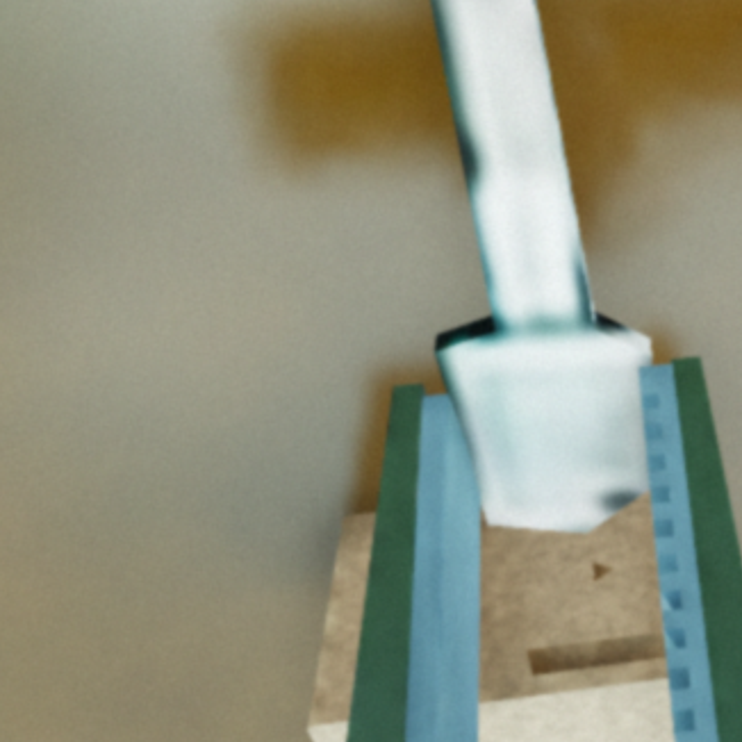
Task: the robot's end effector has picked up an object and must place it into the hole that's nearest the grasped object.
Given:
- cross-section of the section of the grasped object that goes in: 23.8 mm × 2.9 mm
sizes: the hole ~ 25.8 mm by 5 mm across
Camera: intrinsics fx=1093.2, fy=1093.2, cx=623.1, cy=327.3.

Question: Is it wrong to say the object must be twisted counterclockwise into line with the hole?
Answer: No

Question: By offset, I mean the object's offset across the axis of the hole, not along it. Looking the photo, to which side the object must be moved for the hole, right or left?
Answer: Right

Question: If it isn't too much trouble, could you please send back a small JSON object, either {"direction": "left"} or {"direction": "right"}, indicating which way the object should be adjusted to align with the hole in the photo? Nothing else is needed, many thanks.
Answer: {"direction": "right"}

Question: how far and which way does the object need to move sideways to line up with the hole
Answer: 1.5 mm right

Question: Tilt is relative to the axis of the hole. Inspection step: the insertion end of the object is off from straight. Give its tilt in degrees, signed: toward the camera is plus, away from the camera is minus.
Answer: -8°

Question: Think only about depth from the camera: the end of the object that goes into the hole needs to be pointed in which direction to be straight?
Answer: Toward the camera

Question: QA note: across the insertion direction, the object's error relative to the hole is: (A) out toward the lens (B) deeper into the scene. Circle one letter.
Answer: A

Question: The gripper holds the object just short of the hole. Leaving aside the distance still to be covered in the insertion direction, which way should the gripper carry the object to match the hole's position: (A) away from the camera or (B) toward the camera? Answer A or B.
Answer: A

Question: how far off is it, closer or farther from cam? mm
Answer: closer, 2.8 mm
